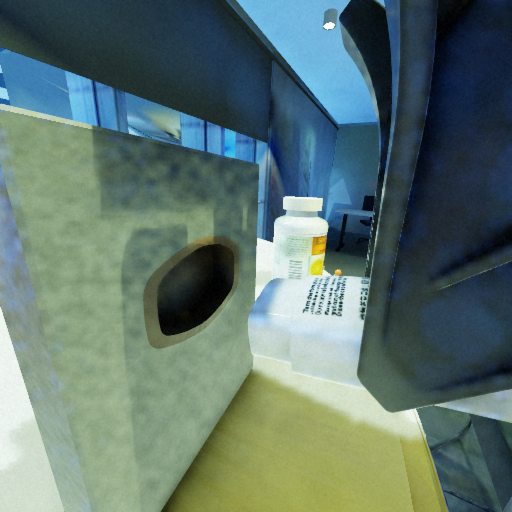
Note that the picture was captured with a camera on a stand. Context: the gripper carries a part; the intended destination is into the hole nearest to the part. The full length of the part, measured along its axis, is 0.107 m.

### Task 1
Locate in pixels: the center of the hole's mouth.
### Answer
(204, 285)

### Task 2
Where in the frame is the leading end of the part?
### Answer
(269, 312)

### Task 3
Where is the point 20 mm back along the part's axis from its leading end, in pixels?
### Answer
(319, 318)

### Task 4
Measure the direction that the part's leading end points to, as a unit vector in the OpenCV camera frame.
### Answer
[-0.91, -0.01, 0.42]

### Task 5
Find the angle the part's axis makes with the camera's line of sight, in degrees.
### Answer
69

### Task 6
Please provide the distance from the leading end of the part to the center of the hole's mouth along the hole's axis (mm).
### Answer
17.9

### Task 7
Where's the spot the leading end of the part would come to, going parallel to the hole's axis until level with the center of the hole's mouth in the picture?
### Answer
(232, 302)

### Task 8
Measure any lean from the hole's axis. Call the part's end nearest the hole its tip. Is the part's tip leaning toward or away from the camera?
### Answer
It's leaning away from the camera.

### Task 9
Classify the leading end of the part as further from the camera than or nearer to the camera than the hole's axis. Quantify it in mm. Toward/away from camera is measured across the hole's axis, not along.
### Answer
24.6 mm further

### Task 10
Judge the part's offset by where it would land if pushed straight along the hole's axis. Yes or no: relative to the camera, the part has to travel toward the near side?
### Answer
Yes

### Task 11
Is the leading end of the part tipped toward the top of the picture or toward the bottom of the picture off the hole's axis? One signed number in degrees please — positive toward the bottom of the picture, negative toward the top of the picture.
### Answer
7
